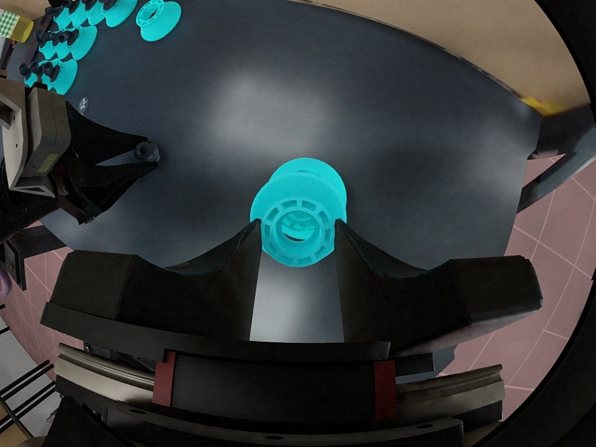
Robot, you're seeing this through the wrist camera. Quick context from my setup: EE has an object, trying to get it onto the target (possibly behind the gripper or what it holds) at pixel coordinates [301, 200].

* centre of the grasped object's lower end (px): [298, 220]
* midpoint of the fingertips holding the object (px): [297, 216]
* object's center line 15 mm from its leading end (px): [297, 227]
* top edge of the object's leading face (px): [298, 172]
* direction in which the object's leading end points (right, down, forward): [0.02, -0.31, 0.95]

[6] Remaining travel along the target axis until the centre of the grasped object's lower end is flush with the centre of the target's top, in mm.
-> Unclear when looking along the axis: roughly 1 to 20 mm. A side view would settle it.
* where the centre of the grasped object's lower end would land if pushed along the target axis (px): [299, 218]
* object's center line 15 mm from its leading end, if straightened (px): [294, 223]
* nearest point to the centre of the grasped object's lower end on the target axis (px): [300, 201]

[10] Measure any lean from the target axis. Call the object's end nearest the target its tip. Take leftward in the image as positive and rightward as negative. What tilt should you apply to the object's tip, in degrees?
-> -6°

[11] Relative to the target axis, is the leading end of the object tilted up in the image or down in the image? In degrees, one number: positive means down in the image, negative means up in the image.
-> -10

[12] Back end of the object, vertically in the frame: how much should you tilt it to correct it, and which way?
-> 10°, up

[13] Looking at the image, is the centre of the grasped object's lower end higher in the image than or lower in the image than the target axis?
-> lower

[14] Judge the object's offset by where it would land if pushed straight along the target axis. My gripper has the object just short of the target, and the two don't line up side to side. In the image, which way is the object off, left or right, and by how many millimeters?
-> Left, 1 mm

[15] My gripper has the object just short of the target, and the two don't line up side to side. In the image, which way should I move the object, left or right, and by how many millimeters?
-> Right, 1 mm
